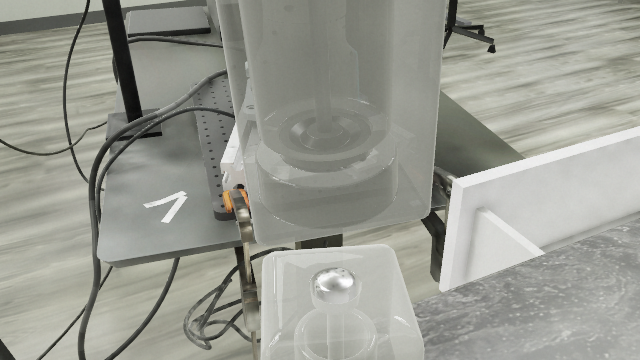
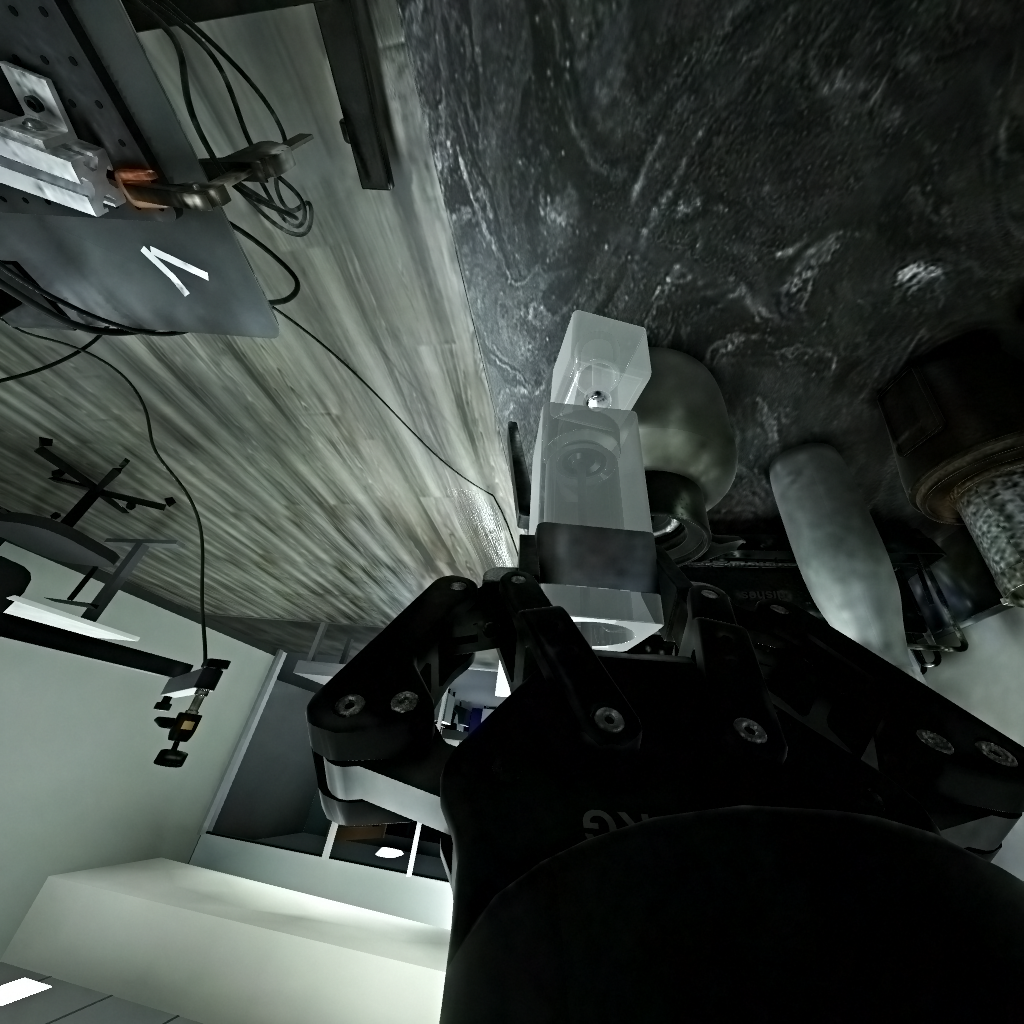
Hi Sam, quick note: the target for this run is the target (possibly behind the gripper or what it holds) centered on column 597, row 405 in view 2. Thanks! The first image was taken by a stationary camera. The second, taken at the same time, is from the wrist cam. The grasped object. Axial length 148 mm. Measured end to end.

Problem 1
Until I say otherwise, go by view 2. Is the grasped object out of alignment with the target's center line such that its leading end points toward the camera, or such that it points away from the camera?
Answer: Toward

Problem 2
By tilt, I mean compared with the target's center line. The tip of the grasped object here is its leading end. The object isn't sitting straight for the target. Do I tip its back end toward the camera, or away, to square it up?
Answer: Toward

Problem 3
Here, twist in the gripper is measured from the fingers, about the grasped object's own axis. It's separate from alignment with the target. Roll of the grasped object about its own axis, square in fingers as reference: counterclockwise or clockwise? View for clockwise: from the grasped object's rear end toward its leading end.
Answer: Clockwise

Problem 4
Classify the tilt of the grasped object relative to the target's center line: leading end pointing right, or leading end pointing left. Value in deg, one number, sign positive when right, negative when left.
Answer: -2

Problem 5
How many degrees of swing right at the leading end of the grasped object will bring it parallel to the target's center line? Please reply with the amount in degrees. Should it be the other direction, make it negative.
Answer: 2

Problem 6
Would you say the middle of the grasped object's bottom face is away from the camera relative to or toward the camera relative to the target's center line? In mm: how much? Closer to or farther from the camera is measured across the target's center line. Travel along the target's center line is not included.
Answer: Toward, 2 mm

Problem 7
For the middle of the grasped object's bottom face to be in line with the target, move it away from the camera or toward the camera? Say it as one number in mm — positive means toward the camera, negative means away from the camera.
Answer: -2

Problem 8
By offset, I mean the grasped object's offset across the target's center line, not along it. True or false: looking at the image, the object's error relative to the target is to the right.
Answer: False

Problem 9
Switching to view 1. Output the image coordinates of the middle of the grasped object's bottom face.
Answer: (327, 183)

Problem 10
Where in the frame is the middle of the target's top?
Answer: (335, 277)

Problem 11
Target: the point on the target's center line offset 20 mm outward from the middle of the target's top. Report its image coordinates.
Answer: (334, 224)

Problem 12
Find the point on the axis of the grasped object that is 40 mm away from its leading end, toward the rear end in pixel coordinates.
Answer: (320, 54)

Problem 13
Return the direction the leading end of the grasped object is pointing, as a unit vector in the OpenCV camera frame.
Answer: [0.06, 0.82, 0.57]

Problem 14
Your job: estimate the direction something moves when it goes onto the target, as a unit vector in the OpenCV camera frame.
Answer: [0.02, 0.85, 0.52]

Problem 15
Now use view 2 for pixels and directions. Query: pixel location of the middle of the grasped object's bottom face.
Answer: (580, 437)

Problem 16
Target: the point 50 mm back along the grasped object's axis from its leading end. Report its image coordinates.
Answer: (582, 517)

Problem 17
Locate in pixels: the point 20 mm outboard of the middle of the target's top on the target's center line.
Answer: (597, 429)

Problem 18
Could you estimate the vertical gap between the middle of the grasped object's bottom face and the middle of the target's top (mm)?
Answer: 28 mm

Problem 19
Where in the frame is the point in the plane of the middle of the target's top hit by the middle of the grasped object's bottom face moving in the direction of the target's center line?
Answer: (581, 402)

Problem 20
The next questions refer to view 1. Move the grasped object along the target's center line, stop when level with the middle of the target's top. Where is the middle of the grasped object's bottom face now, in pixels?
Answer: (329, 258)

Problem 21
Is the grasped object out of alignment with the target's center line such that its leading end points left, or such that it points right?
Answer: Right

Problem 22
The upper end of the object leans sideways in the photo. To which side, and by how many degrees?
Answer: Left, 2°

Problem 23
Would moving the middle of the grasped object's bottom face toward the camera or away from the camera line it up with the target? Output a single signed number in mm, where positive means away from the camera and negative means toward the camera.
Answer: -9

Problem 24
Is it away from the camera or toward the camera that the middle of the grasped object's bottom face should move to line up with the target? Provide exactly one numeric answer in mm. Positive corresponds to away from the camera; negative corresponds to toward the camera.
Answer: -9
